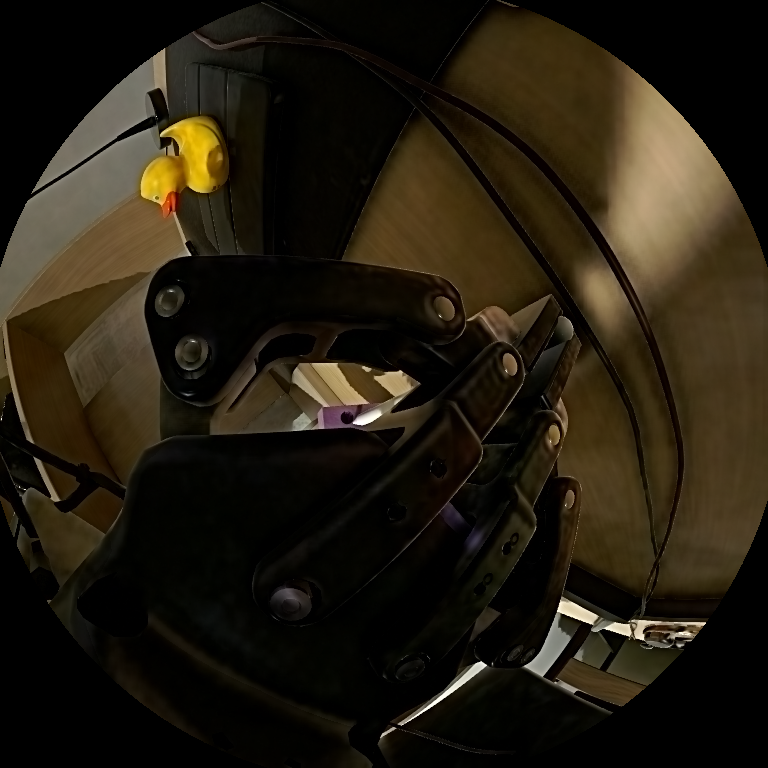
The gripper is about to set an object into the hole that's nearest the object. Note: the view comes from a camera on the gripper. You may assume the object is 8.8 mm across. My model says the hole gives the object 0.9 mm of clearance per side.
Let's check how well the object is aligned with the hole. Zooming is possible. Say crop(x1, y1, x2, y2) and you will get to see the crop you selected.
crop(300, 360, 400, 460)
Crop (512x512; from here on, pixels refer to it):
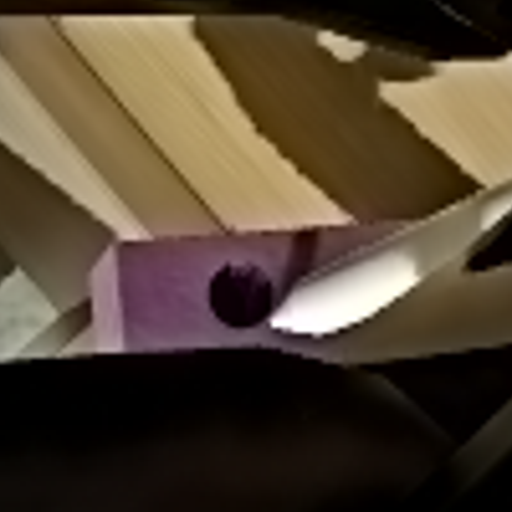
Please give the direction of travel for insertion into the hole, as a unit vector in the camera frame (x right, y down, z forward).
[-0.33, 0.23, 0.92]
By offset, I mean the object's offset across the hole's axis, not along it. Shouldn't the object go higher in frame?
Yes
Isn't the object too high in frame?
No
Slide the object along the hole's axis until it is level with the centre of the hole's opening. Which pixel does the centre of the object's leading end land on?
(270, 323)
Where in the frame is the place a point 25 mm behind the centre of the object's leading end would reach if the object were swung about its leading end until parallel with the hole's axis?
(313, 305)
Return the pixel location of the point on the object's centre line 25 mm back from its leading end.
(339, 294)
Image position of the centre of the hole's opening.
(241, 295)
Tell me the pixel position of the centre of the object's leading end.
(273, 322)
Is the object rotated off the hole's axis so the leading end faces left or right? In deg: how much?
9 degrees left
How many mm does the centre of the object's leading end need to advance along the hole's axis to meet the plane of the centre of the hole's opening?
Hard to tell from nearly end-on: probably 0 to 10 mm. A side view would settle it.
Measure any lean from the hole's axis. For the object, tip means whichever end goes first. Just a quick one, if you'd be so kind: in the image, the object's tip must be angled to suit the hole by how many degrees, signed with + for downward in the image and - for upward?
-4°
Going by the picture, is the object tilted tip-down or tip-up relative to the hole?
tip-down
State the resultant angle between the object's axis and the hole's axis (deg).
10
